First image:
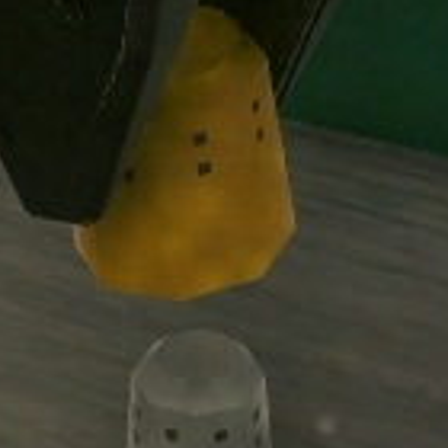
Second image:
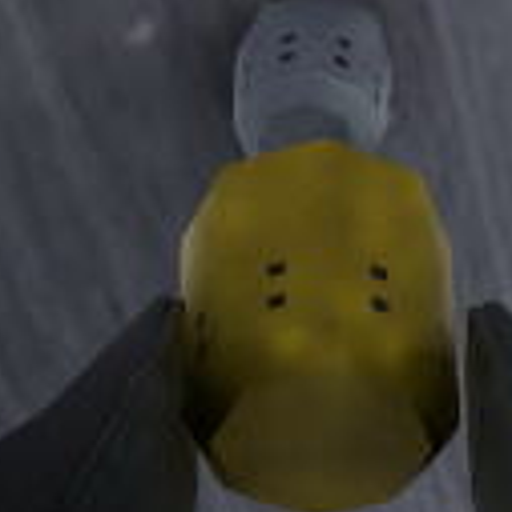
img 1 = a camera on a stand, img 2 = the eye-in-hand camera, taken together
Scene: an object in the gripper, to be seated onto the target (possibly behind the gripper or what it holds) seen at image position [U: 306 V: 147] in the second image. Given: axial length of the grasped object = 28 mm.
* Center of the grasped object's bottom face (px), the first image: (185, 239)
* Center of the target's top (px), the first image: (197, 354)
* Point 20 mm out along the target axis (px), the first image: (196, 222)
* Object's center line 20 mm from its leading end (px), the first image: (166, 100)
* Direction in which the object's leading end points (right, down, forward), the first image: [0.14, 0.83, 0.54]
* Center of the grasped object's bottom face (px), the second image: (316, 243)
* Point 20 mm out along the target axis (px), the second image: (297, 251)
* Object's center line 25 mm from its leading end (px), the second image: (321, 422)
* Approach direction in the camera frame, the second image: [0.01, -0.49, 0.87]
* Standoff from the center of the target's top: 18 mm
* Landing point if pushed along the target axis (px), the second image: (323, 148)
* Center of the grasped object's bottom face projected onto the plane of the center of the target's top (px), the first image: (186, 360)
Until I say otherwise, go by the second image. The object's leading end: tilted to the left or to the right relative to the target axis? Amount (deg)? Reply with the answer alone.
Left, 3.6°
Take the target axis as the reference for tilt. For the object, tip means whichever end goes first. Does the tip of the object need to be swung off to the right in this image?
Yes.
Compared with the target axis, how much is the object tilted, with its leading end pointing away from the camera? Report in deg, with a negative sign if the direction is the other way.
-4.6
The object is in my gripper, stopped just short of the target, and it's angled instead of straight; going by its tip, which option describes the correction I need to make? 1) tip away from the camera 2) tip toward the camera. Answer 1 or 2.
1
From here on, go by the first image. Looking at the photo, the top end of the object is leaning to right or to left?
left
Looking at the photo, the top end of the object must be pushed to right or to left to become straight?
right
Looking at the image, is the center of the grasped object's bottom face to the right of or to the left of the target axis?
Left
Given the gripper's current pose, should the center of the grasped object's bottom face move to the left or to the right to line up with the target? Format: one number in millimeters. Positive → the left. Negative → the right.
-1
